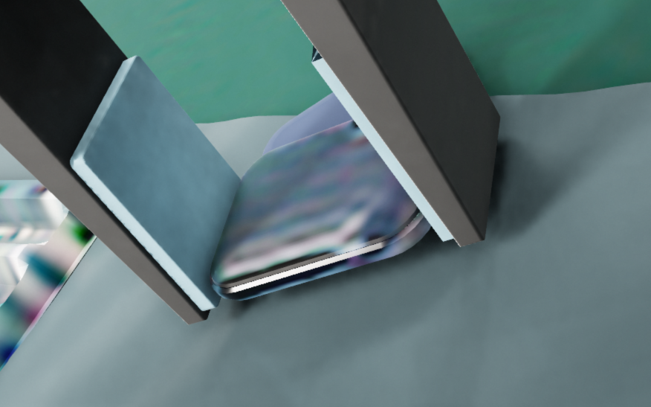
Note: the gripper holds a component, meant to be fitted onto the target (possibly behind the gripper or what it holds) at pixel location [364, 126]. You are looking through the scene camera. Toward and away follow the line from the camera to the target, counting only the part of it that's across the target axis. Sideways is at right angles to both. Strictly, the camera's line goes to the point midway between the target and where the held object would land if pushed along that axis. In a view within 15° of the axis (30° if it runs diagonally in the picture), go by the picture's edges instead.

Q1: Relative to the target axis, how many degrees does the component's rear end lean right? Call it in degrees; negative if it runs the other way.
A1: 0.8
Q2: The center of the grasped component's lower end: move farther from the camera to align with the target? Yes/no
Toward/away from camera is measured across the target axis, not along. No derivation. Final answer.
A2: yes
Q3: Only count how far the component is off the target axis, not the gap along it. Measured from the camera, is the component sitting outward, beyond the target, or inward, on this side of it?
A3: Inward
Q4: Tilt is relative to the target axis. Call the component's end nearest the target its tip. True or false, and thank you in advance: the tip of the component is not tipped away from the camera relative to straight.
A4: True
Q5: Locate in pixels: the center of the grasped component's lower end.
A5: (340, 203)
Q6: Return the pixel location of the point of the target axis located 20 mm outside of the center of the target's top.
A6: (306, 52)
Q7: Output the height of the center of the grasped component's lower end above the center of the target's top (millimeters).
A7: 2.1 mm
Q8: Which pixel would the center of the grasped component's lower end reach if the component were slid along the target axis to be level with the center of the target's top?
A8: (346, 211)
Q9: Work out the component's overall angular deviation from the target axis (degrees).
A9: 1.9°
